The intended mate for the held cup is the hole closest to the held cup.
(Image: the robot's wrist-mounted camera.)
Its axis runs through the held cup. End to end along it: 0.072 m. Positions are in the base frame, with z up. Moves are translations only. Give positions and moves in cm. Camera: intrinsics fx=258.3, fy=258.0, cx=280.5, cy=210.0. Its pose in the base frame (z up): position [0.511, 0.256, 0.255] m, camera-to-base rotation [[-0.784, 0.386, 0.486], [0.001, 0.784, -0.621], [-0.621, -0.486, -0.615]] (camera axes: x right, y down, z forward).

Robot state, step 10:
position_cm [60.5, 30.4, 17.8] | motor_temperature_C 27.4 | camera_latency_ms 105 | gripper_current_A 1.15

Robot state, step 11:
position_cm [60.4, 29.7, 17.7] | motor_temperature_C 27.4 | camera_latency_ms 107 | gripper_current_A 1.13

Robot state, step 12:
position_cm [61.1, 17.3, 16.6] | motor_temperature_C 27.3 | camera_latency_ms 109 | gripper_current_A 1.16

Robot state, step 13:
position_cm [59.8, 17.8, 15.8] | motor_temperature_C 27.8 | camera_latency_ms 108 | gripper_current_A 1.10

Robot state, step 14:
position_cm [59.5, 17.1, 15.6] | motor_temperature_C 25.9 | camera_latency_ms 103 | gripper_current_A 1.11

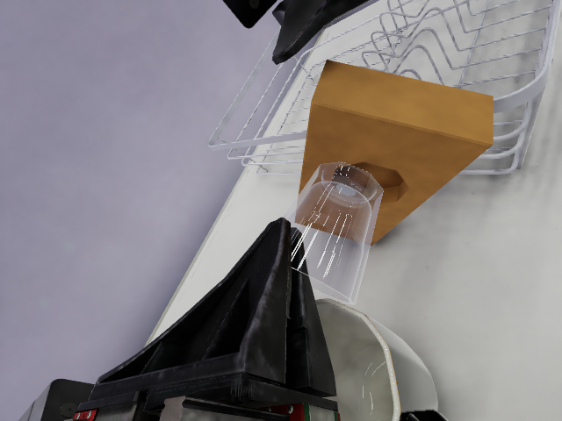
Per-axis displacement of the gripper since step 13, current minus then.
[-0.3, -0.7, -0.2]
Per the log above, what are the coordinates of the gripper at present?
[59.5, 17.1, 15.6]
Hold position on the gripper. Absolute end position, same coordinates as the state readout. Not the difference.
[59.5, 17.1, 15.6]
